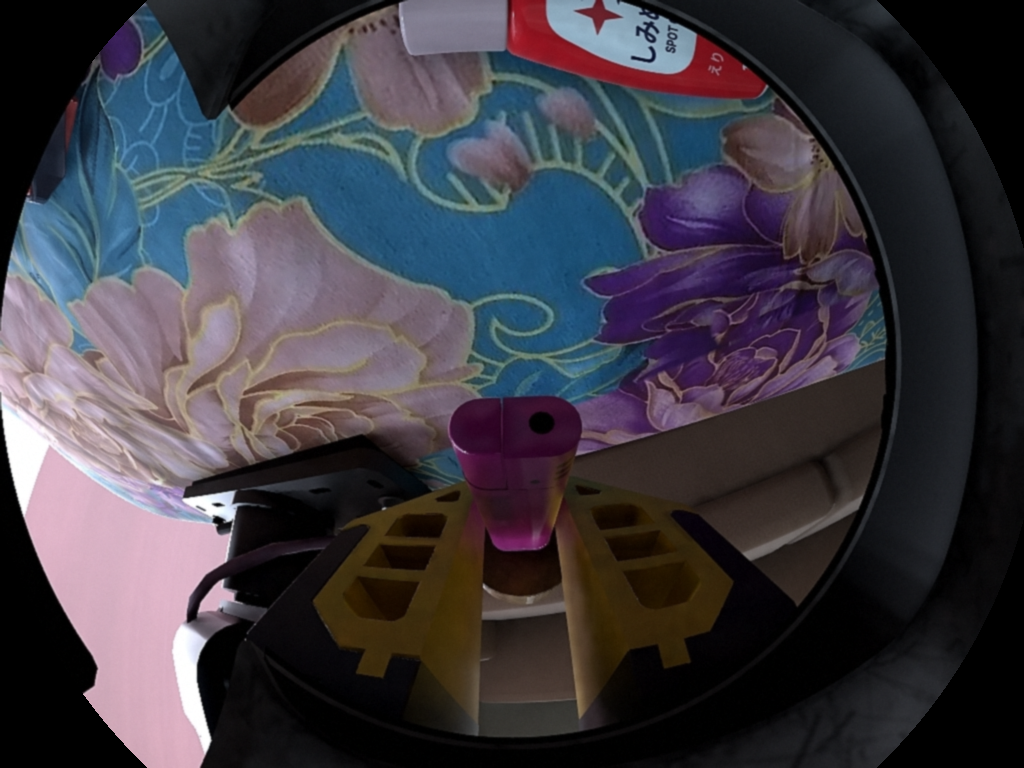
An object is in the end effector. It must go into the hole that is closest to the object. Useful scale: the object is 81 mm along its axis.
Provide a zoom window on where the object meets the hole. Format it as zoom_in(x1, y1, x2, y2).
zoom_in(440, 410, 600, 570)
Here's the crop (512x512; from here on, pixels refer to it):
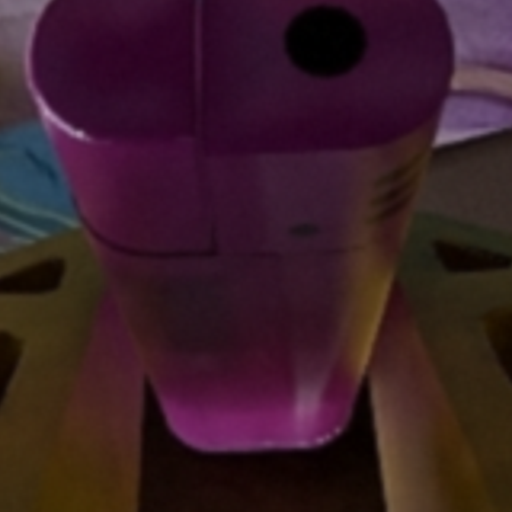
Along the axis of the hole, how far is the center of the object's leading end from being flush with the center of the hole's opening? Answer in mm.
Hard to tell when looking along the axis: about 0 to 11 mm. A look from the side would help.
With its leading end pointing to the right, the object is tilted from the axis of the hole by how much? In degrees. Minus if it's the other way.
0.4
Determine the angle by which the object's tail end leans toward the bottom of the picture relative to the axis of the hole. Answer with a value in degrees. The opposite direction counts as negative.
3.4
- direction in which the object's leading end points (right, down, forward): [0.03, 0.58, 0.81]
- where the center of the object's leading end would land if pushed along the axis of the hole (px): [259, 412]
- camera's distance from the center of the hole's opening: 13.2 cm
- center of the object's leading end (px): [258, 405]
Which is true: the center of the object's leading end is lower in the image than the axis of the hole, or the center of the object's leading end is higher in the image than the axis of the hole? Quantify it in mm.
lower, 0.4 mm
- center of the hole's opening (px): [259, 409]
